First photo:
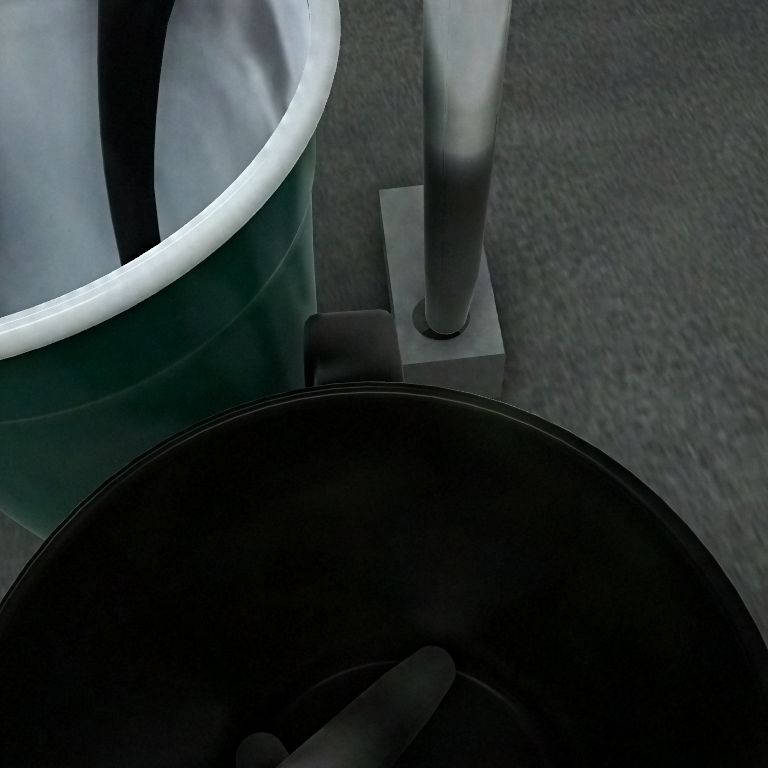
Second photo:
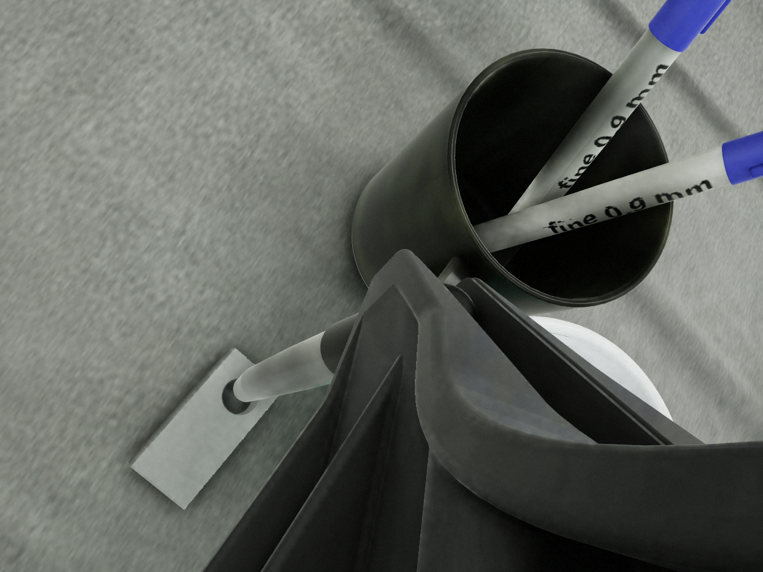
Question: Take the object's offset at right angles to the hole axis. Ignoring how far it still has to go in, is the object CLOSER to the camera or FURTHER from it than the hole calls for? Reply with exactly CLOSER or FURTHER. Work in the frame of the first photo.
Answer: CLOSER

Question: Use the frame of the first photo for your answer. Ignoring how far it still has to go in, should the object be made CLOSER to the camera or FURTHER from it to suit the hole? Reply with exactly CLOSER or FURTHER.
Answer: FURTHER

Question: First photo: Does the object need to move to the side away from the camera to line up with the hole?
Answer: Yes

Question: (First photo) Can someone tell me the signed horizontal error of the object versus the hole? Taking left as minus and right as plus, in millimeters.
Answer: +1.1 mm

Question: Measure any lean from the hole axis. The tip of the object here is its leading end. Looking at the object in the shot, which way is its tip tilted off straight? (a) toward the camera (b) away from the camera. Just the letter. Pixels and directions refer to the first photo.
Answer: b

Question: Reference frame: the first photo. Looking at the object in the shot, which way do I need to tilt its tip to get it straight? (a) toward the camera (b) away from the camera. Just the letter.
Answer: a

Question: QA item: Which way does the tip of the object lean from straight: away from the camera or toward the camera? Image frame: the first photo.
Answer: The tip leans 6° away from the camera.

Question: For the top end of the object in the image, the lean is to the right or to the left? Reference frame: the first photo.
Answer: right

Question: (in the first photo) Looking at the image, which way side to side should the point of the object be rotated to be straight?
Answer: Right
